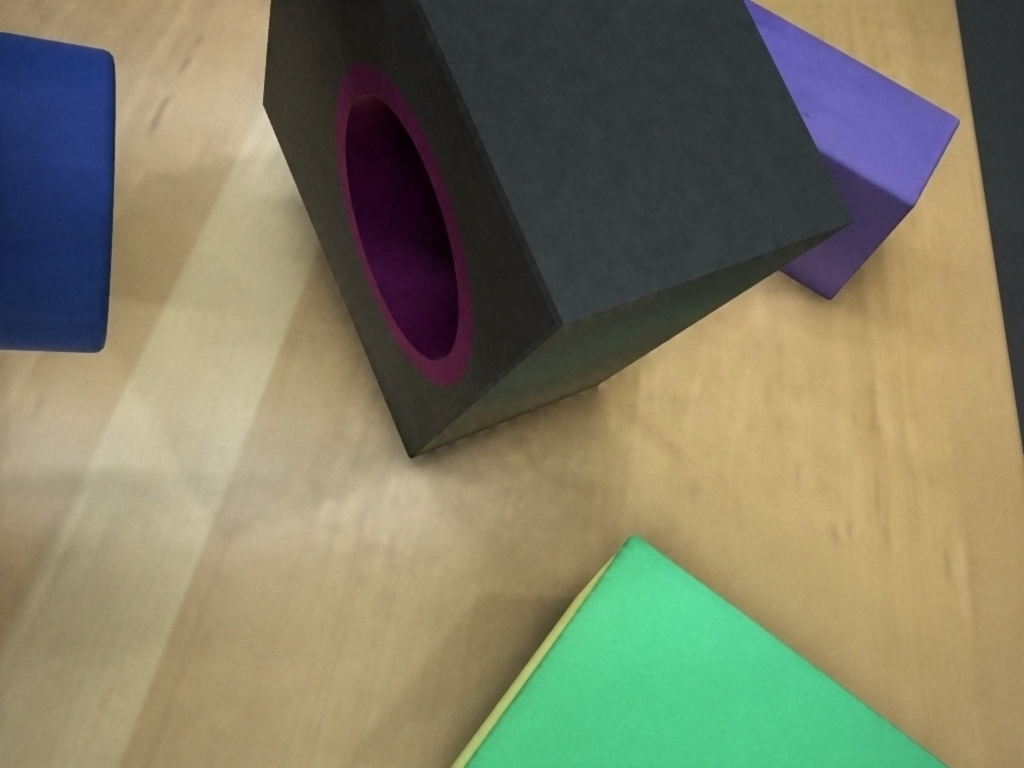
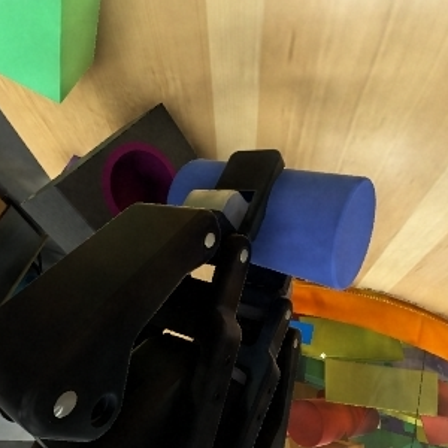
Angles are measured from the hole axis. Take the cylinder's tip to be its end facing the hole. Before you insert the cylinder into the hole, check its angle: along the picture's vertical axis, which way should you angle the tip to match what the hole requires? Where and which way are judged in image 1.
Up
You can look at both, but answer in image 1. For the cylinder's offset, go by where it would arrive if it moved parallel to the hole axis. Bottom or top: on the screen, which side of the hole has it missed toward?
top
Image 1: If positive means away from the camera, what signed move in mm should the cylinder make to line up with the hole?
+4.7 mm
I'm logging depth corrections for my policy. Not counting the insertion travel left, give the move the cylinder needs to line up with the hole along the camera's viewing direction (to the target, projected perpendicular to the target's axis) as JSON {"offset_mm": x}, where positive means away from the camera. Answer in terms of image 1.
{"offset_mm": 4.7}
